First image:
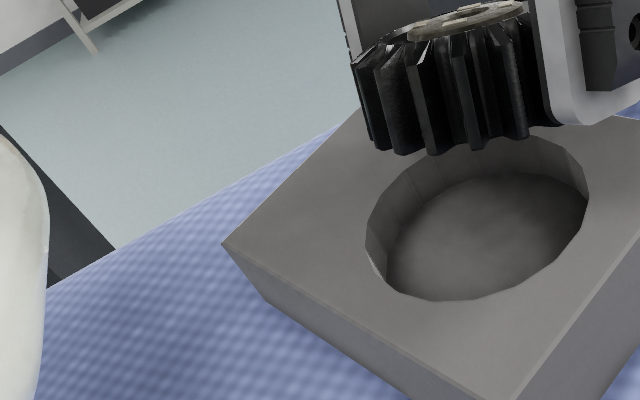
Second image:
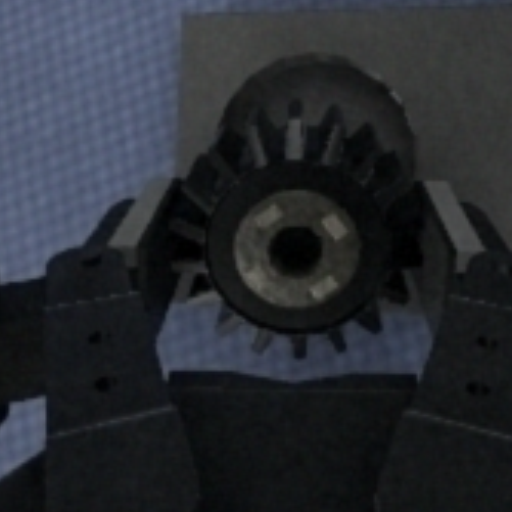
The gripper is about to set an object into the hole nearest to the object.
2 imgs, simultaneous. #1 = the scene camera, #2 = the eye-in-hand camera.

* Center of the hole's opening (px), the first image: [469, 209]
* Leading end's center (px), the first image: [483, 114]
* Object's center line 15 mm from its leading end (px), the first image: [469, 49]
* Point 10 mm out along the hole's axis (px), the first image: [456, 179]
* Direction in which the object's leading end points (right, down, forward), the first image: [0.27, 0.91, 0.32]
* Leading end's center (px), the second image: [298, 209]
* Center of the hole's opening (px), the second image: [312, 153]
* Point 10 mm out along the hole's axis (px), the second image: [305, 150]
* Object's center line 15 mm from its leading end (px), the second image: [297, 236]
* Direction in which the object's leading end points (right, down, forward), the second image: [0.00, -0.19, 0.98]
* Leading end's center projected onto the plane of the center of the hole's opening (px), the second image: [310, 207]
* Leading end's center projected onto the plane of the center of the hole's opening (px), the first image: [504, 170]
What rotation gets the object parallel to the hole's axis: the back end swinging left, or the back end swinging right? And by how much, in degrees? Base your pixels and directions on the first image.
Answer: 9.4° left
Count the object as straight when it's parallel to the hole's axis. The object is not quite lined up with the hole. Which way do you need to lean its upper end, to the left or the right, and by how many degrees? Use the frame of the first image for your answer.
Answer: To the left, 9.4°
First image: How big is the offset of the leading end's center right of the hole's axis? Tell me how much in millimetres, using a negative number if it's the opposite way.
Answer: +11
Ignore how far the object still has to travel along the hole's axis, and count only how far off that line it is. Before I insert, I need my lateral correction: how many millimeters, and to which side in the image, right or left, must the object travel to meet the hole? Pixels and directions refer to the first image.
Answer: 11 mm, left
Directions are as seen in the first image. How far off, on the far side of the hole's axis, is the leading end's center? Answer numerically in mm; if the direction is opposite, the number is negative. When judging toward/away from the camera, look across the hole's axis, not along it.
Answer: +8
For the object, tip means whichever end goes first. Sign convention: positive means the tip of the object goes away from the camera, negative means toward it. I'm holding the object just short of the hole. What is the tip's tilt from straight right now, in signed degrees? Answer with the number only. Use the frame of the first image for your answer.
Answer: -20.1
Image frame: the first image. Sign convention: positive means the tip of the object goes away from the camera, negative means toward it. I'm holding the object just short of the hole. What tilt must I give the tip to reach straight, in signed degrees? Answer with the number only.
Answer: 20.1
